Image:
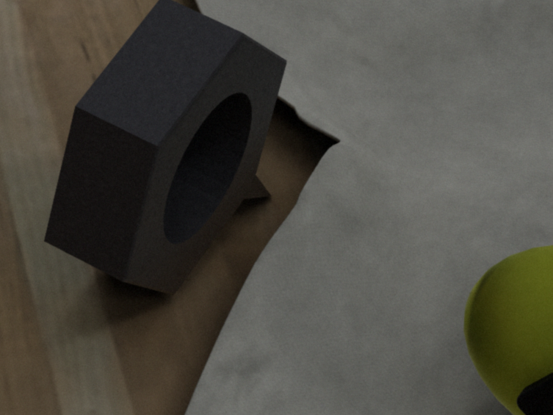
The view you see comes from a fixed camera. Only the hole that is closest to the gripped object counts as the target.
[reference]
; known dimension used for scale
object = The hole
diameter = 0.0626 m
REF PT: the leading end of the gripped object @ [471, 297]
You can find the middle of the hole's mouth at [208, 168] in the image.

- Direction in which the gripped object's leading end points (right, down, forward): [-0.85, -0.35, 0.40]
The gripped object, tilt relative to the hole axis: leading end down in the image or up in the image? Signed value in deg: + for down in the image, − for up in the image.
3
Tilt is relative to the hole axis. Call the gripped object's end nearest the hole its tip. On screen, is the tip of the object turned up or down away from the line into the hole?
down
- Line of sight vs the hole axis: 71°
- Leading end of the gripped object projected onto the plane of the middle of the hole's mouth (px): [208, 168]
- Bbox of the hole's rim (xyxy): [163, 92, 251, 243]
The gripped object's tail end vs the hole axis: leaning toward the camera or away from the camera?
Toward
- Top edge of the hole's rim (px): [245, 93]
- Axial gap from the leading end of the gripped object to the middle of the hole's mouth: 112 mm
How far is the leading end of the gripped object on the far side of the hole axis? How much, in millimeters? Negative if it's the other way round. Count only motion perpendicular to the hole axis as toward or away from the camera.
0
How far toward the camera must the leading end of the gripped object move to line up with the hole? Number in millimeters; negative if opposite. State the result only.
0
